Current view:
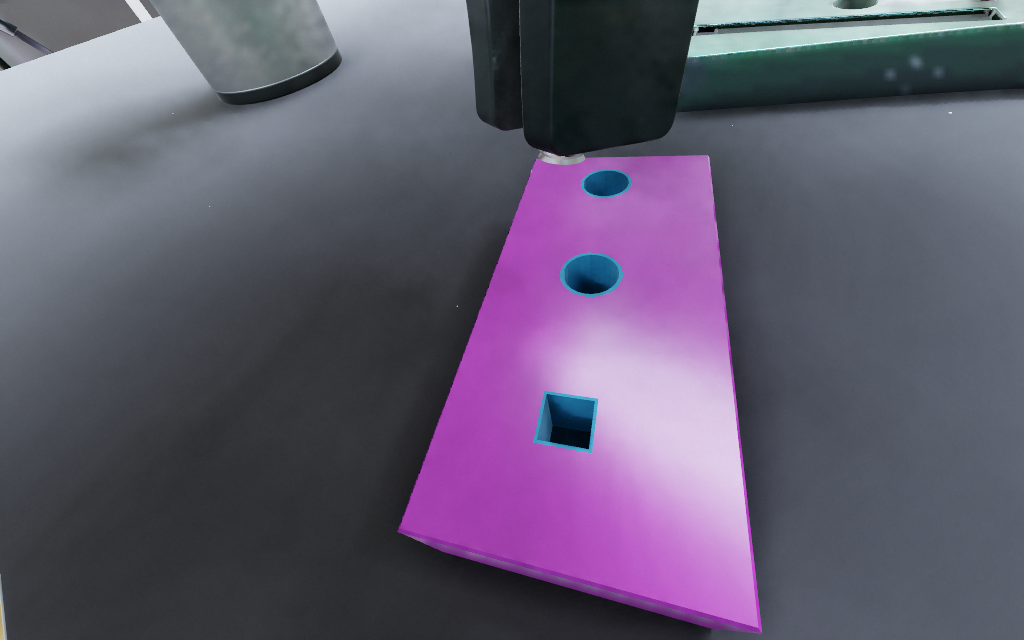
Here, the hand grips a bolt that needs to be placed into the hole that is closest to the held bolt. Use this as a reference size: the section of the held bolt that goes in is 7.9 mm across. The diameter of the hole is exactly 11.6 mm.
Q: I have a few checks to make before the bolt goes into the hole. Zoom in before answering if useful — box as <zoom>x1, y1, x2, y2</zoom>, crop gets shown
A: <zoom>400, 70, 670, 340</zoom>
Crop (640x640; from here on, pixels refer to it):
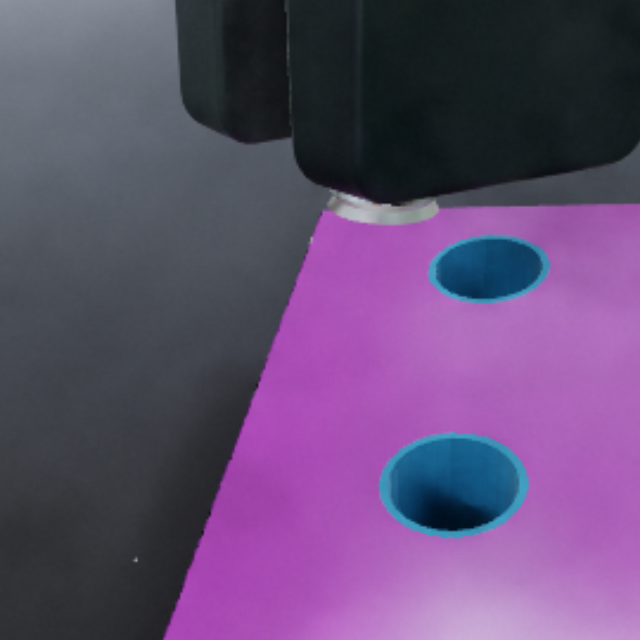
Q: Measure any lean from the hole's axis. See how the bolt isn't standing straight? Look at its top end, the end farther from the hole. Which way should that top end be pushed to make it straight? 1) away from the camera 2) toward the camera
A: 2
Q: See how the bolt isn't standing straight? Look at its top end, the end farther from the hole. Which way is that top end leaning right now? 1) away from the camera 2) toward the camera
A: 1
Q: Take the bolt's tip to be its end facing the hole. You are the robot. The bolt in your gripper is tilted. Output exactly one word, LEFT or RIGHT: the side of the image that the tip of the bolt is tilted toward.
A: LEFT
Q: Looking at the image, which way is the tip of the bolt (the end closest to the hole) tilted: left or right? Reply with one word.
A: left
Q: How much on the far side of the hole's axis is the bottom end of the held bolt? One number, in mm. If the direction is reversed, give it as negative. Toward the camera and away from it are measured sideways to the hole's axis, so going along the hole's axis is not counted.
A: +2.9
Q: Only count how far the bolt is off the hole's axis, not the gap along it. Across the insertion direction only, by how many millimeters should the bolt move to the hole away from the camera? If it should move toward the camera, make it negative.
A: -2.9 mm
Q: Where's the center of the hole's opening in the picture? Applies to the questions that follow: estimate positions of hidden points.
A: (452, 482)
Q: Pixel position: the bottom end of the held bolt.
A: (383, 205)
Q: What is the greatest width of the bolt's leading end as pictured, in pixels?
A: 112 px
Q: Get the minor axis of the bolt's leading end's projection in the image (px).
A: 36 px
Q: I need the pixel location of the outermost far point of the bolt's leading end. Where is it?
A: (382, 188)
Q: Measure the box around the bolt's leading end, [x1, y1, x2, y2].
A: [327, 188, 439, 224]
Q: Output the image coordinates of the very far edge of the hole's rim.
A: (450, 438)
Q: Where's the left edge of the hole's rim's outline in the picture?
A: (387, 485)
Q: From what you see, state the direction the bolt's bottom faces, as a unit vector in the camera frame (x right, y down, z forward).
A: [-0.01, 0.76, 0.65]
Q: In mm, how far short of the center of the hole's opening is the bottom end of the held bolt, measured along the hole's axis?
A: 25.5 mm
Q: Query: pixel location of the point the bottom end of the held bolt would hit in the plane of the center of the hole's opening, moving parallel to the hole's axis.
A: (398, 462)
